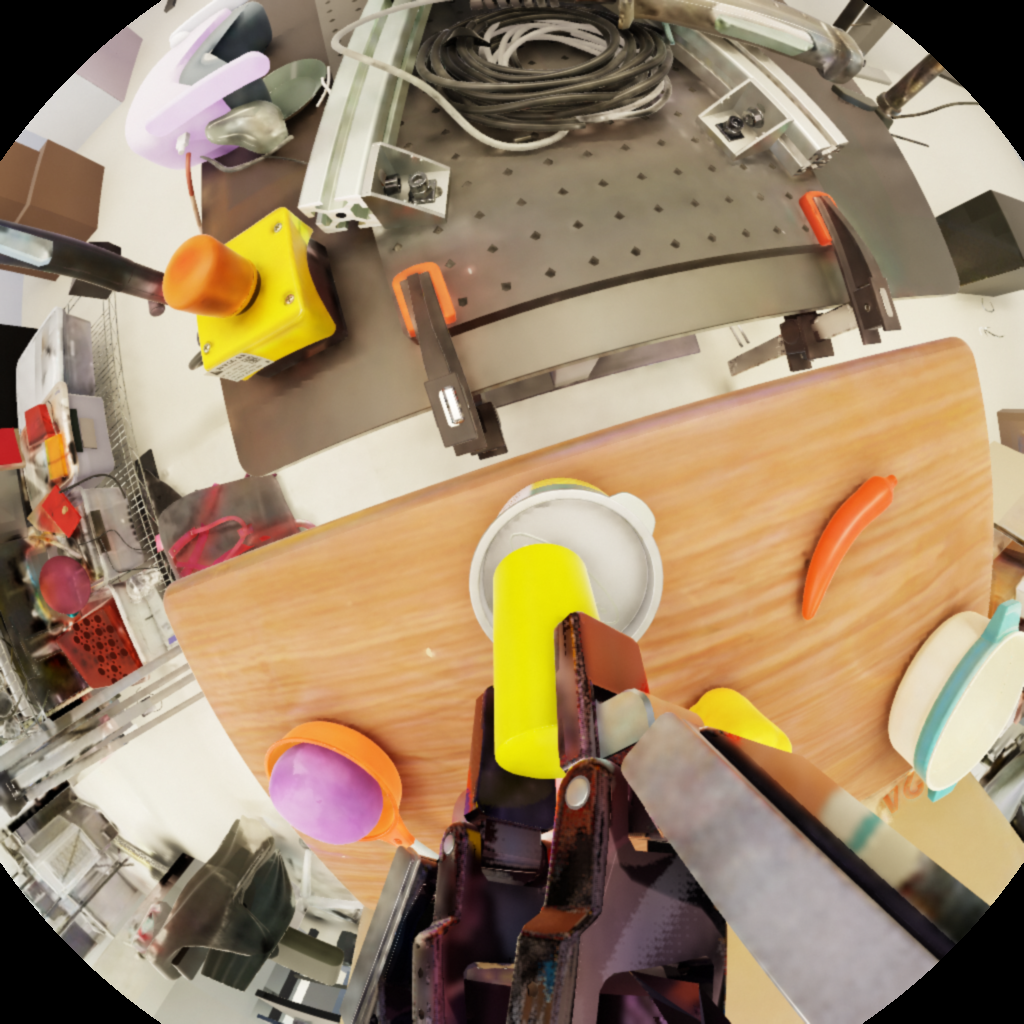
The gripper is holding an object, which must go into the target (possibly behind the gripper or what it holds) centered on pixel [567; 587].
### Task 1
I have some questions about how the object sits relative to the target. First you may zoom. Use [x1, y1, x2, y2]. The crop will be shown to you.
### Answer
[320, 370, 730, 780]
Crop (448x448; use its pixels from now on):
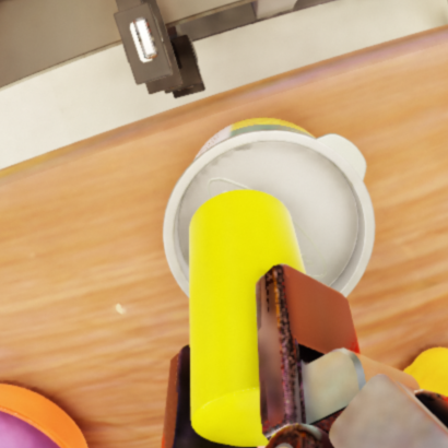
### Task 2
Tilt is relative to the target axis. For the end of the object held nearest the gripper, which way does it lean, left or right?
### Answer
right
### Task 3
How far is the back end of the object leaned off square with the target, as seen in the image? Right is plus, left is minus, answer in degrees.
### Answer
3°
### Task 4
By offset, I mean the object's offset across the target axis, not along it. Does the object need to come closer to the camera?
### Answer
No.
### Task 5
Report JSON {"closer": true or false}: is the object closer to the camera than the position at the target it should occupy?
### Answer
{"closer": true}
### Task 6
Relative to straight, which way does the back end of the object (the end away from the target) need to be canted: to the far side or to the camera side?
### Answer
Camera side
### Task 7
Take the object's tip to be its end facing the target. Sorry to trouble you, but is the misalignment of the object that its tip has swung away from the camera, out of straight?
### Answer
No
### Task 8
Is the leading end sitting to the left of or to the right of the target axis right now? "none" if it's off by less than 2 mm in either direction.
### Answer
Left
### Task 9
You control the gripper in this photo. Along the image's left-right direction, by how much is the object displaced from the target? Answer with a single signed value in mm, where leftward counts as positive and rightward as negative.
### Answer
+8.5 mm
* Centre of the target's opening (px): x=270, y=237
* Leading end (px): x=240, y=229
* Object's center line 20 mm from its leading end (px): x=247, y=281
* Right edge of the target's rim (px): x=364, y=227
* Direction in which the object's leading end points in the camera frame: [-0.03, -0.54, 0.84]
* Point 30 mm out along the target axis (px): x=277, y=278
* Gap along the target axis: 6.8 mm
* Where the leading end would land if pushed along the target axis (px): x=240, y=222
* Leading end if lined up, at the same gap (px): x=271, y=245
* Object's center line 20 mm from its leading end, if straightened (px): x=240, y=254
